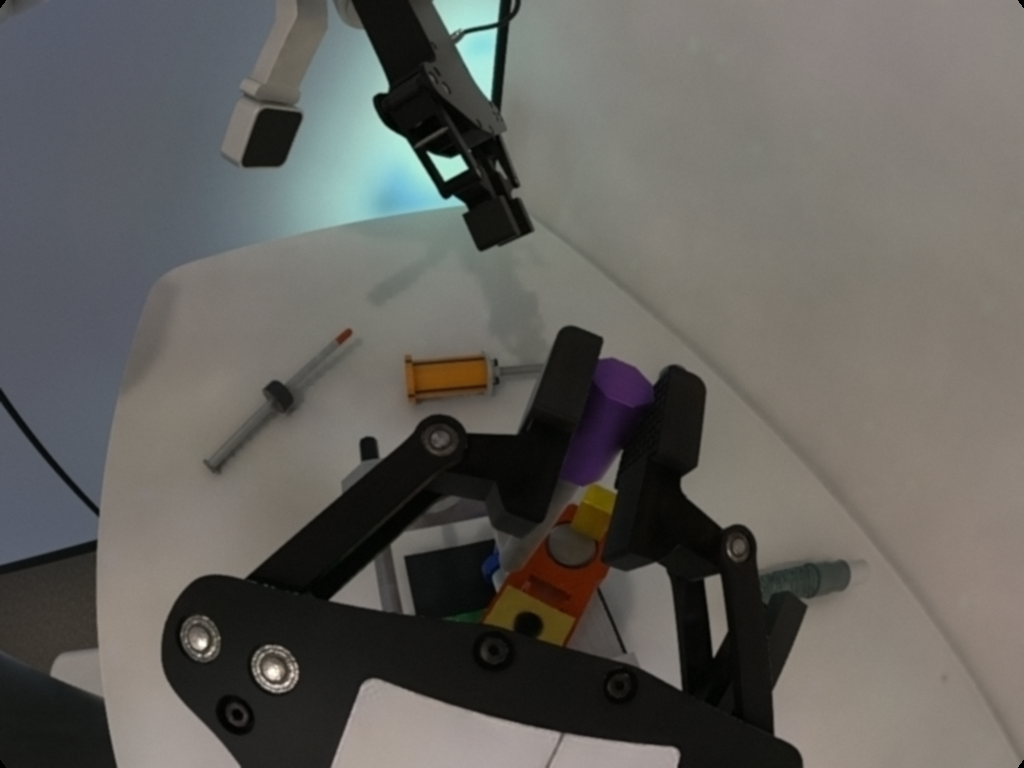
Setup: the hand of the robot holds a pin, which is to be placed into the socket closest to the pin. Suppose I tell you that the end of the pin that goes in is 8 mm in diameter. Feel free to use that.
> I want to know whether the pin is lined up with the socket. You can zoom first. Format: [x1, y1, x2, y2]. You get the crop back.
[400, 420, 620, 640]
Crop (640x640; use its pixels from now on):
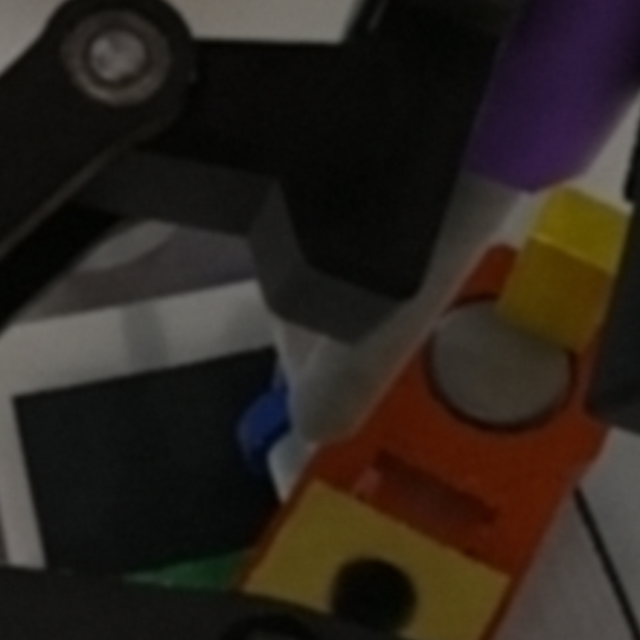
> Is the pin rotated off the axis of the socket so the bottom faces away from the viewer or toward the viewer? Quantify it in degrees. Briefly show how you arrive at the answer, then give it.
Bottom at [315, 423]
50 mm back along its center line: [497, 138]
If it were straight, that would be at [374, 160]
The difference has a component of 64.2 px away from the viewer
At about 10.92 px/mm, that's 64.2 / 10.92 = 5.9 mm
Its back end leans asin(5.9 / 50) = 7° that way, so its bottom points toward the viewer
Final answer: 7° toward
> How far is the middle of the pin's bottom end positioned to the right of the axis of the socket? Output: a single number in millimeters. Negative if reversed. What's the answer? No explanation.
-11.6
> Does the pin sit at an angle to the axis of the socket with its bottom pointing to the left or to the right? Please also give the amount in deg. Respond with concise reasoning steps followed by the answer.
Bottom at [315, 423]
50 mm back along its center line: [497, 138]
If it were straight, that would be at [374, 160]
The difference has a component of 109.5 px to the right
At about 13.53 px/mm, that's 109.5 / 13.53 = 8.1 mm
Its back end leans asin(8.1 / 50) = 9° that way, so its bottom points to the left
Final answer: 9° left
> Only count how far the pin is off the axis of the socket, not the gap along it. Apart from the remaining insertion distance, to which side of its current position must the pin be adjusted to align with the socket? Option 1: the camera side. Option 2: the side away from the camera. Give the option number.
1
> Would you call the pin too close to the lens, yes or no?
No
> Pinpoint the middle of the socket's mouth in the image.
[372, 597]
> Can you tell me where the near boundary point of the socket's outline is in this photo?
[359, 635]
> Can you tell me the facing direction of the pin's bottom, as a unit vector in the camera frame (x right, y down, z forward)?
[-0.28, 0.73, 0.62]
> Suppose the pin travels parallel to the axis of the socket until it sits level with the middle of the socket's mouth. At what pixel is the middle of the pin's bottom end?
[309, 448]
